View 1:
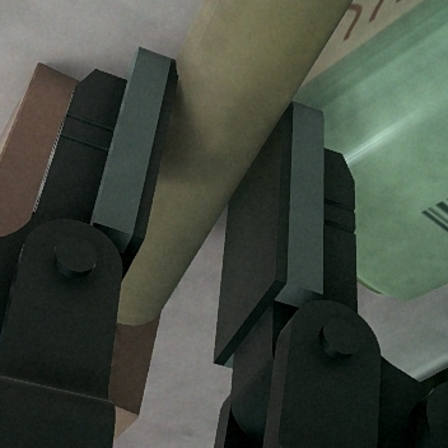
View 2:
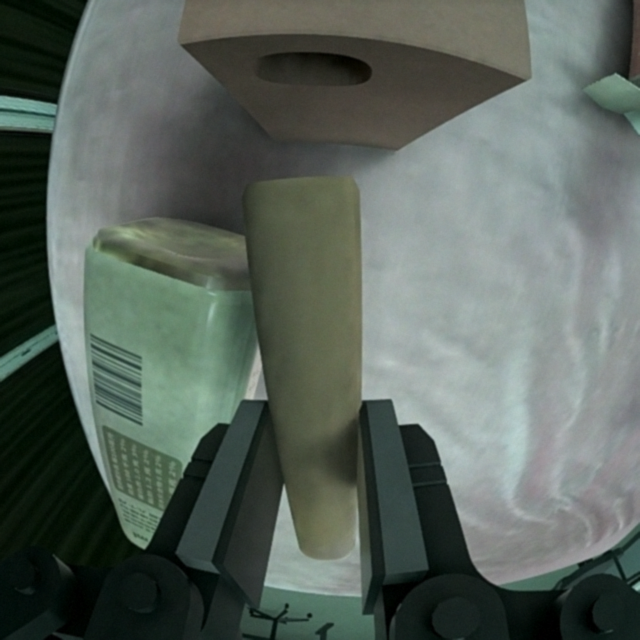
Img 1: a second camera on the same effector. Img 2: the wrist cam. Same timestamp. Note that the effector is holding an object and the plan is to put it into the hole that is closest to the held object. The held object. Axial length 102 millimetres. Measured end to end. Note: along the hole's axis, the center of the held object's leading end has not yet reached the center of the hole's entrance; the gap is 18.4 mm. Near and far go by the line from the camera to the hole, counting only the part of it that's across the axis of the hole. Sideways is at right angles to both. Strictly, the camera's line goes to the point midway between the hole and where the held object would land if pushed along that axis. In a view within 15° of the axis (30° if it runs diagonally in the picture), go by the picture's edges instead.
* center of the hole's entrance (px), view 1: [81, 335]
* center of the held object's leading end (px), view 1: [117, 294]
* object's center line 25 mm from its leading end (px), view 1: [156, 220]
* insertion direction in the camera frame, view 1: [-0.43, 0.55, 0.71]
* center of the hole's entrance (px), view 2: [311, 70]
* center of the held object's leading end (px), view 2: [299, 180]
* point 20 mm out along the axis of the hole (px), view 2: [302, 190]
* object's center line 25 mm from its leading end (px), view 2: [310, 330]
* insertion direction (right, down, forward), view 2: [0.07, -0.92, -0.38]
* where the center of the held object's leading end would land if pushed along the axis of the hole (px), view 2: [308, 70]
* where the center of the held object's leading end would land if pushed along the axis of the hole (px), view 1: [82, 336]
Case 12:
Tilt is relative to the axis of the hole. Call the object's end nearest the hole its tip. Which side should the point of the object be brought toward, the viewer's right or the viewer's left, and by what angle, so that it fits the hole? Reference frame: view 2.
The viewer's right, 6.9°
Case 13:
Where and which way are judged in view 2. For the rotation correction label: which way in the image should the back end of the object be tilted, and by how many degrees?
Left, 6.9°
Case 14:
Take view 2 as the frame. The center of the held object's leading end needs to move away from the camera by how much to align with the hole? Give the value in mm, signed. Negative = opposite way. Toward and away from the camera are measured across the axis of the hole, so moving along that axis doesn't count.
0.2
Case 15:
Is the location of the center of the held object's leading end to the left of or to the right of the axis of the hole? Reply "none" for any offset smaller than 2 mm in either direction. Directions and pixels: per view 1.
none
